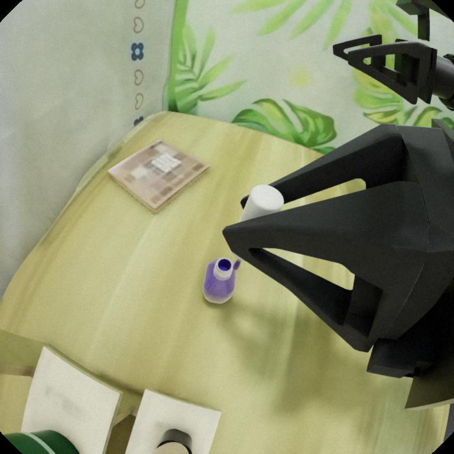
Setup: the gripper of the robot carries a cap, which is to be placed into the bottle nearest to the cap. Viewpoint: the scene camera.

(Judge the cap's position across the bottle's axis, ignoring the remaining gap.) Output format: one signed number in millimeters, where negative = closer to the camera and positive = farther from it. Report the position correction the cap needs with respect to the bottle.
3
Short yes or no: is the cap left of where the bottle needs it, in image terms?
No
